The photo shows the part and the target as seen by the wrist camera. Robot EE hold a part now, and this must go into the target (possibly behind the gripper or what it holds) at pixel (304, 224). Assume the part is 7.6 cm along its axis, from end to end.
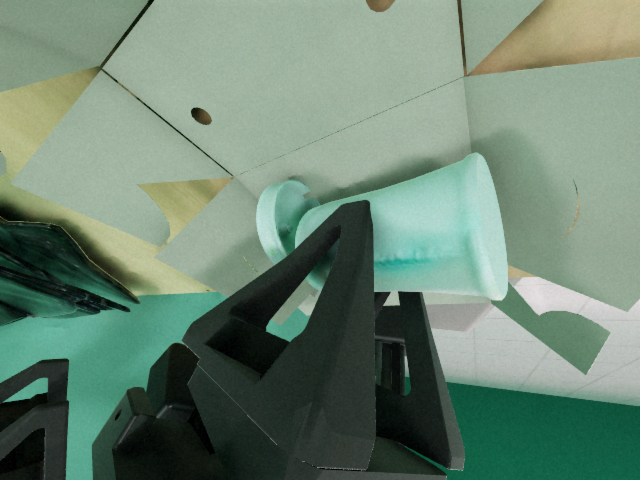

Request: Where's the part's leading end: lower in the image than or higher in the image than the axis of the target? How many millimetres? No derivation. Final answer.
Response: 16 mm lower
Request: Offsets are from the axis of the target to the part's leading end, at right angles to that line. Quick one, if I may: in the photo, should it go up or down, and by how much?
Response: Up, 16 mm
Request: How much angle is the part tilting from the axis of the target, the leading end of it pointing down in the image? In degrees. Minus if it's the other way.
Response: 0
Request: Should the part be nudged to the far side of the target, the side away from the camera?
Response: No
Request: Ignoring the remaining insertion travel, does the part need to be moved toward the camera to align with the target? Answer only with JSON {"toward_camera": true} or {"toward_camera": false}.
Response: {"toward_camera": true}
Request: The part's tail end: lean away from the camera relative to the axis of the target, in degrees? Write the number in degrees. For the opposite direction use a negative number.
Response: -12
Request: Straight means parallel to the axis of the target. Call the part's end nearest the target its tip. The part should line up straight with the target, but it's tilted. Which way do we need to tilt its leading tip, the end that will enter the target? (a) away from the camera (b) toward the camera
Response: b
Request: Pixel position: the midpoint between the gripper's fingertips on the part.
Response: (381, 233)
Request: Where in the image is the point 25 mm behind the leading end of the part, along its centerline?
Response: (365, 243)
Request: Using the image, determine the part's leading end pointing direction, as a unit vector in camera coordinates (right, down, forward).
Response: [-0.73, 0.13, 0.67]
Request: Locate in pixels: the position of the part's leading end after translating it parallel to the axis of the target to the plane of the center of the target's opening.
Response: (312, 251)
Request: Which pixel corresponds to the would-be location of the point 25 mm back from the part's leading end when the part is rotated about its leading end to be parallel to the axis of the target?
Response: (370, 241)
